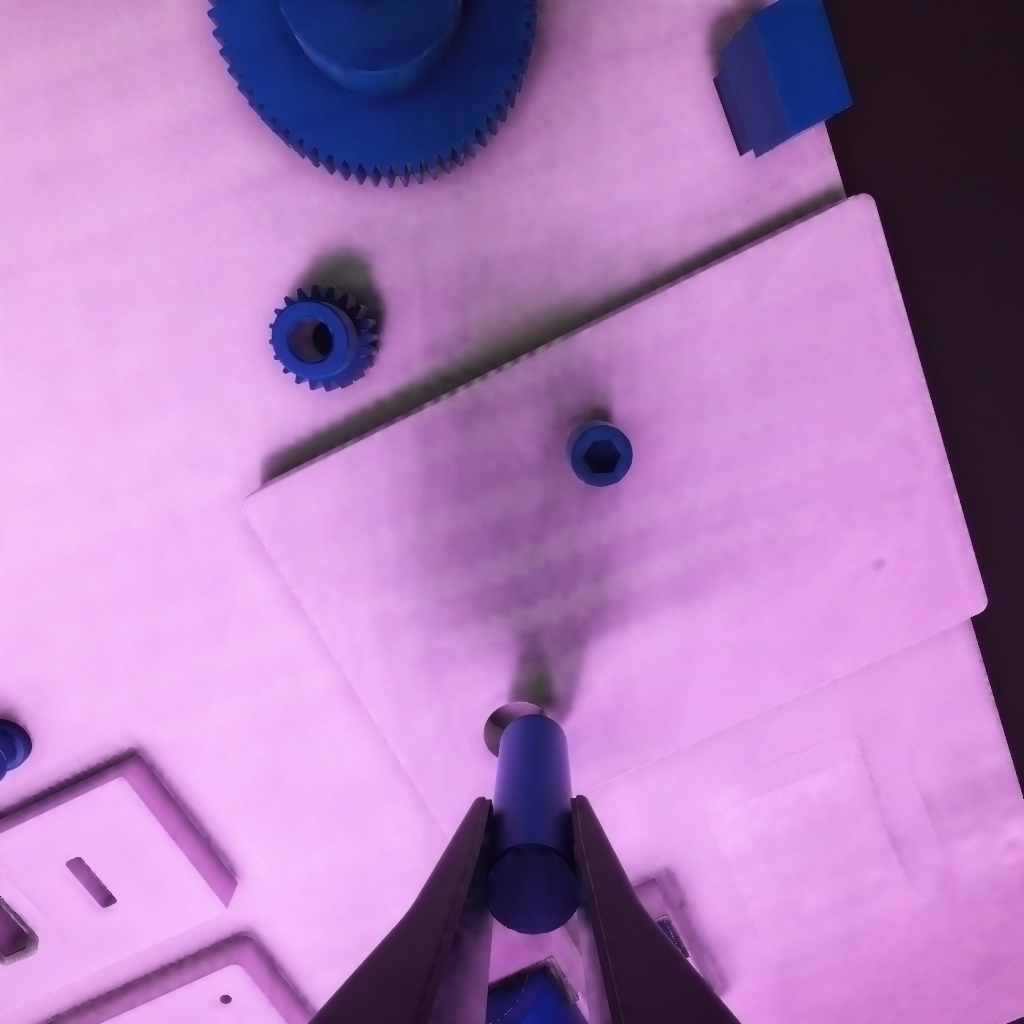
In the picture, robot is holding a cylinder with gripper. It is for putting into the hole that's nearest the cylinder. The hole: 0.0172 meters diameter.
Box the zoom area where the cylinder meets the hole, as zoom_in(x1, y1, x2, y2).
zoom_in(320, 620, 680, 980)
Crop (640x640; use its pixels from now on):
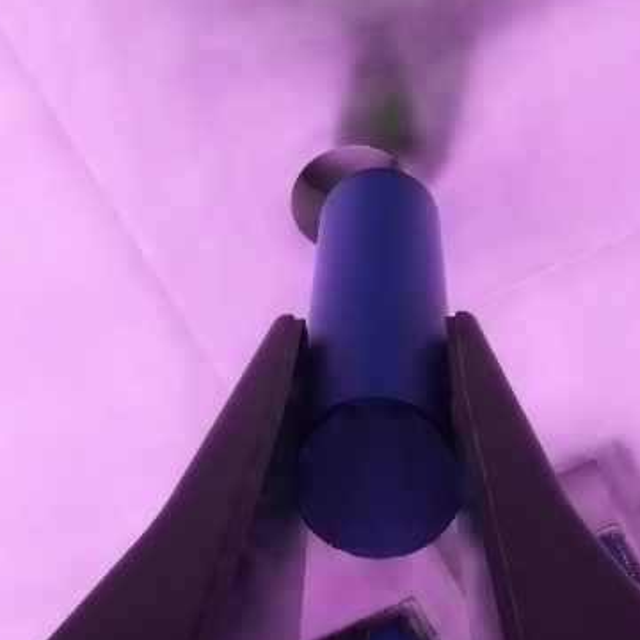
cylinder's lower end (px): (380, 223)
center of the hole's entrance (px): (352, 200)
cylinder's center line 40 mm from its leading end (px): (377, 415)
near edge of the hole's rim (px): (344, 146)
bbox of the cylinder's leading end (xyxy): [320, 165, 439, 279]
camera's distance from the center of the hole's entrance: 17.1 cm
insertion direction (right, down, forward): [-0.07, -0.26, 0.96]
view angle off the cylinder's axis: 26 degrees
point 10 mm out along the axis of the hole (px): (358, 245)
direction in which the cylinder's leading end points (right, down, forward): [0.04, -0.11, 0.99]
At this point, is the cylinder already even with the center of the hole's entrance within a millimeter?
no
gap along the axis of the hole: 9.3 mm
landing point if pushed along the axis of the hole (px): (373, 182)
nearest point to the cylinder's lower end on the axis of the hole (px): (357, 241)
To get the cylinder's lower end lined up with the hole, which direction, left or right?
left
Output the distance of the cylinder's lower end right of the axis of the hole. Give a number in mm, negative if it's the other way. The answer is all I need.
+3.3
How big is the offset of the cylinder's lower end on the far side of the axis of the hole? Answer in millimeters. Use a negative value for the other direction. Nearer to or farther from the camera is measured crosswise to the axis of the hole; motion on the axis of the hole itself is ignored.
-2.3
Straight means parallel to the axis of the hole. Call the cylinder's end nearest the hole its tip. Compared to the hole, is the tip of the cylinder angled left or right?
Right.
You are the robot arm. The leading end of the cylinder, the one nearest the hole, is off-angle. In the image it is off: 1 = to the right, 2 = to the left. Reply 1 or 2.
1
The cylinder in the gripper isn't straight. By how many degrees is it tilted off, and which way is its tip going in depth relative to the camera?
10°, tip away from the camera
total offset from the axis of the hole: 4.0 mm
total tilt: 11 degrees
